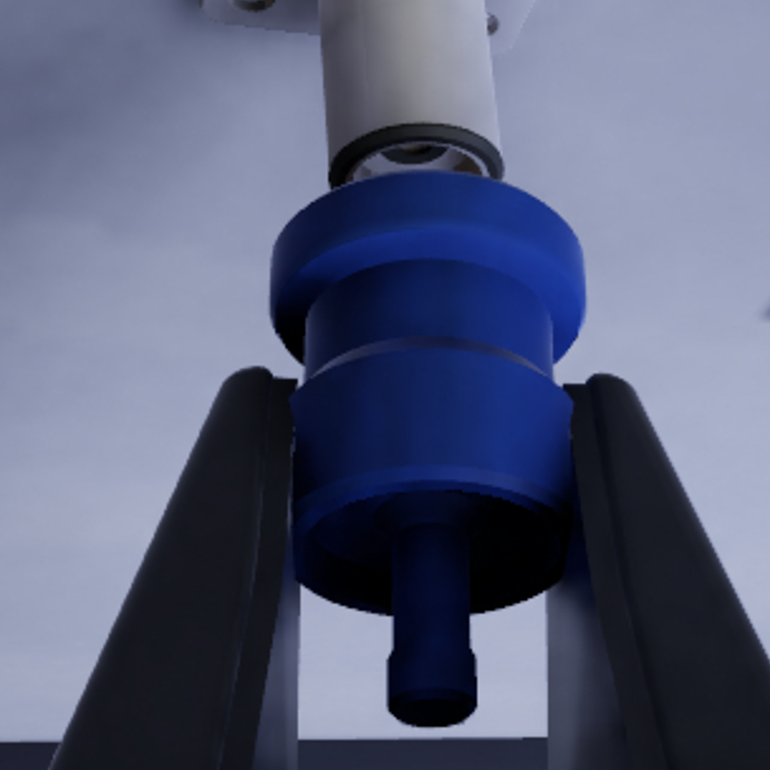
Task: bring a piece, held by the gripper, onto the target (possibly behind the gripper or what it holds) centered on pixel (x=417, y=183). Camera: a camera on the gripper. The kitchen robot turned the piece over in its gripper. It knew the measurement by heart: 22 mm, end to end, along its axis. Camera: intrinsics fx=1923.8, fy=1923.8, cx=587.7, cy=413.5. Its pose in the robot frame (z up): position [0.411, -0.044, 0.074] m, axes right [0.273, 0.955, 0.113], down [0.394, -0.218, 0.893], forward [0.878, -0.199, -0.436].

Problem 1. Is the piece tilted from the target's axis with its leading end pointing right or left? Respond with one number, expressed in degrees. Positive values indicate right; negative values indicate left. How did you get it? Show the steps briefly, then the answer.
Leading end at [428, 262]
20 mm back along its center line: [431, 672]
If it were straight, that would be at [466, 688]
The difference has a component of 32.9 px left
At about 25.21 px/mm, that's 32.9 / 25.21 = 1.3 mm
Its tail end leans asin(1.3 / 20) = 4° that way, so its leading end points right
Answer: 4
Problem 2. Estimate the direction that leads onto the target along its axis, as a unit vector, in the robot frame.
[0.00, 0.00, -1.00]
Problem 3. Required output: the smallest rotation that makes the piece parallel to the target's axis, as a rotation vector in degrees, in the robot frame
[-2, 7, 0]
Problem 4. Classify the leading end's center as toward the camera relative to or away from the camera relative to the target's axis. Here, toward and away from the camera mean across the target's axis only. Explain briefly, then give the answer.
Leading end at [428, 262], target at [417, 183]
Gap along the axis ≈ 6.4 mm
Pushed straight on, it lands at [418, 144]
Its miss has a component of 38.9 px toward the camera
Scale that way ≈ 11.91 px/mm
Offset = 38.9 / 11.91 = 3.3 mm
Answer: Toward
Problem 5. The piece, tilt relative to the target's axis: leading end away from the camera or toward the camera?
Away
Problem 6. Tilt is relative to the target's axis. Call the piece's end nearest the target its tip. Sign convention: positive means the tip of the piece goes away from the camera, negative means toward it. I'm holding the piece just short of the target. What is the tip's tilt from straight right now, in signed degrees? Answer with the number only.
6
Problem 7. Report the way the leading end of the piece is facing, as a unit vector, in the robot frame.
[0.12, 0.03, -0.99]
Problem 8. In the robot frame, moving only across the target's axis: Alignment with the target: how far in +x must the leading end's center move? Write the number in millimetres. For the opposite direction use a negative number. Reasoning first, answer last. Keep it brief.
Move right ≈ -0.2 mm, along [0.30, 0.95, 0.00]
Move away from the camera ≈ 3.3 mm, along [0.95, -0.30, 0.00]
x: -0.2 × 0.3 + 3.3 × 0.95 = 3.1 mm
Answer: 3.1
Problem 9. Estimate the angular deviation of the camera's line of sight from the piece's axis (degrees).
54 deg
